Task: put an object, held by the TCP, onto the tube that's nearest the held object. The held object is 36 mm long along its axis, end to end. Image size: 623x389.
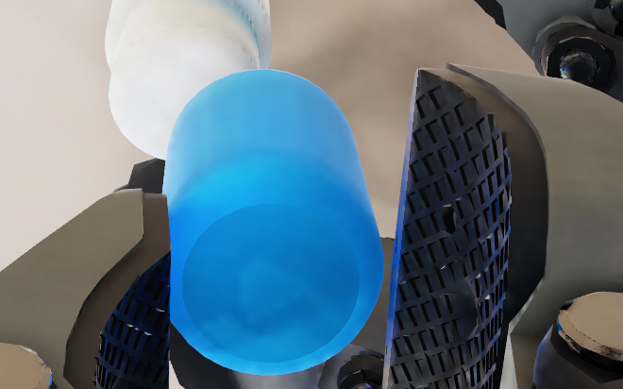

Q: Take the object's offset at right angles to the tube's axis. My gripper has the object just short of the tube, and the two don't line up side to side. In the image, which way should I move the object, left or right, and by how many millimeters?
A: Left, 11 mm

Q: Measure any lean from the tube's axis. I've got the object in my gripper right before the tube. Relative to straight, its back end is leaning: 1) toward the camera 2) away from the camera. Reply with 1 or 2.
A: 1

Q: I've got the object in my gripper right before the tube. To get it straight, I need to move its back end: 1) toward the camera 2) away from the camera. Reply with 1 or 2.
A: 2
